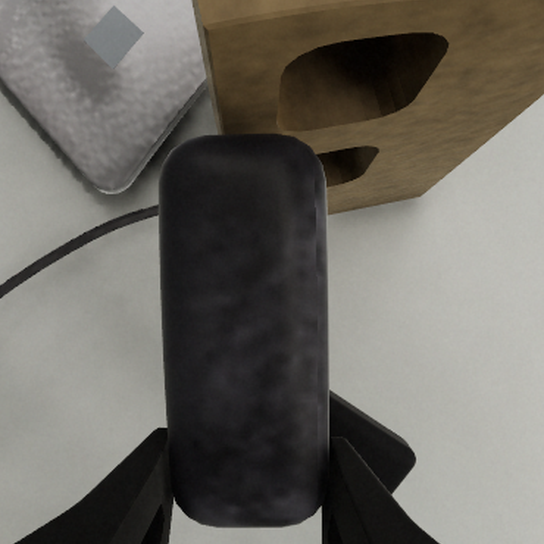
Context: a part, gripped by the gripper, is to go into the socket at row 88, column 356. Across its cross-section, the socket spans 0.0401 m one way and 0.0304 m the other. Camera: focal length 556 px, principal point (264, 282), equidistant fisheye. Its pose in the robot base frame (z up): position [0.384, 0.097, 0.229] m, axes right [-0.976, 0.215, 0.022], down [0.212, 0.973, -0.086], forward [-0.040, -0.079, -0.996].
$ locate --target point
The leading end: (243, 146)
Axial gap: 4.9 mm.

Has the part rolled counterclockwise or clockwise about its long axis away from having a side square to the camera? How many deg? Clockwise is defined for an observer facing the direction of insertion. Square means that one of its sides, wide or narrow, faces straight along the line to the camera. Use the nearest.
Counterclockwise, 2°
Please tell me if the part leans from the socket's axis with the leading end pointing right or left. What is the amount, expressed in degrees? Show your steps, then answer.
Leading end at (243, 146)
50 mm back along its center line: (248, 400)
If it were straight, that would be at (300, 401)
The difference has a component of 54.7 px left
At about 5.13 px/mm, that's 54.7 / 5.13 = 10.7 mm
Its back end leans asin(10.7 / 50) = 12° that way, so its leading end points right
=> Right, 12°
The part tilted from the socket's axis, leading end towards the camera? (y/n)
Yes
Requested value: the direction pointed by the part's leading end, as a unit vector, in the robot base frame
[-0.19, -0.97, 0.14]
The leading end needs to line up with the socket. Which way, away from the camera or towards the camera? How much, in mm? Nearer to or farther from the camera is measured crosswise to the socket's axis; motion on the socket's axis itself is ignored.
Towards, 3.2 mm
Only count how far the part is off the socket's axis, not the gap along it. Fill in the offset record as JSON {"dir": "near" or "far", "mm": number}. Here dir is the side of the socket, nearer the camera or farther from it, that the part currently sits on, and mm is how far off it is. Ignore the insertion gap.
{"dir": "far", "mm": 3.2}
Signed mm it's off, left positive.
23.8 mm
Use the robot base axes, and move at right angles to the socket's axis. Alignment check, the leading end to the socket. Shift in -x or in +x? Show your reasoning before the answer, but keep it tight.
Move right ≈ 23.8 mm, along [-0.99, 0.00, 0.17]
Move away from the camera ≈ -3.2 mm, along [-0.17, 0.00, -0.99]
x: 23.8 × -0.99 + -3.2 × -0.17 = -23.0 mm
=> -x
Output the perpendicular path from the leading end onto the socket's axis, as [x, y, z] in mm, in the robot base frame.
[-22.9, 0.0, 7.2]
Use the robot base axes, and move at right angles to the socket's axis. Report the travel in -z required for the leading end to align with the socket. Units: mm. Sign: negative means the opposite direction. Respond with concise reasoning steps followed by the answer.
Move right ≈ 23.8 mm, along [-0.99, 0.00, 0.17]
Move away from the camera ≈ -3.2 mm, along [-0.17, 0.00, -0.99]
z: 23.8 × 0.17 + -3.2 × -0.99 = 7.2 mm
=> -7.2
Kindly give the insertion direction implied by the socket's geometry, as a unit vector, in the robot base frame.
[0.00, -1.00, 0.00]
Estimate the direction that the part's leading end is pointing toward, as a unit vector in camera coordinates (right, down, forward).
[-0.02, -1.00, -0.05]
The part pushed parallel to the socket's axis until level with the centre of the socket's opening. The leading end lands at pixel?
(238, 123)
